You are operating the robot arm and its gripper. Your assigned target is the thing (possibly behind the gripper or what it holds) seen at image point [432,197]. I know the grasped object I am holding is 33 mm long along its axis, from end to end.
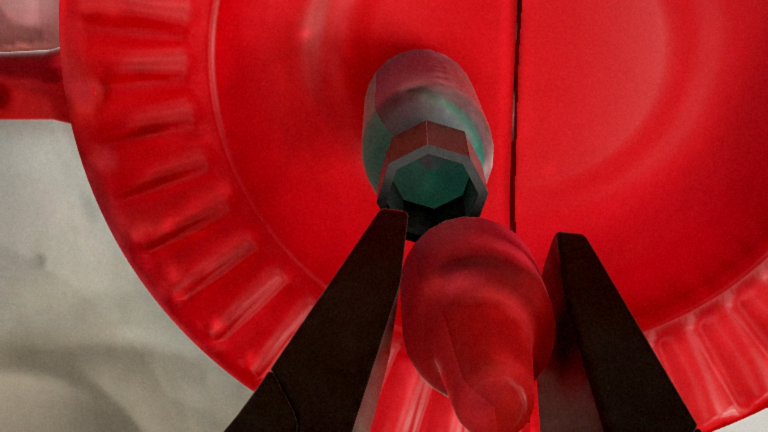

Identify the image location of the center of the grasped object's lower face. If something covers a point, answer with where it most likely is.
[469, 284]

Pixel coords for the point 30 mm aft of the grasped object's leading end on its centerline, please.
[482, 388]

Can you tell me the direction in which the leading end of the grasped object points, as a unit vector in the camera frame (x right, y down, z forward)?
[0.05, -0.32, 0.95]

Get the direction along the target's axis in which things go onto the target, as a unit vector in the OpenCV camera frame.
[0.03, -0.38, 0.92]

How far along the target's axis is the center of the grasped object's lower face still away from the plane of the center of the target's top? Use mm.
9 mm

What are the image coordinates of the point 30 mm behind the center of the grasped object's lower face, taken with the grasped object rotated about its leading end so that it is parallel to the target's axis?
[485, 403]

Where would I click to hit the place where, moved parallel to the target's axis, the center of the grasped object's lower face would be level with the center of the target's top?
[465, 259]

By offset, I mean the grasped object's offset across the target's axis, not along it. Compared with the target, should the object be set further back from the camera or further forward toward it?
Further forward

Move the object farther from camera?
No

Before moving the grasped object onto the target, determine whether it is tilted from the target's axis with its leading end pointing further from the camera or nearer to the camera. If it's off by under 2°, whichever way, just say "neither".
further

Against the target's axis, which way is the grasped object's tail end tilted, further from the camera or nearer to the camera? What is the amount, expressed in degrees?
nearer, 4°
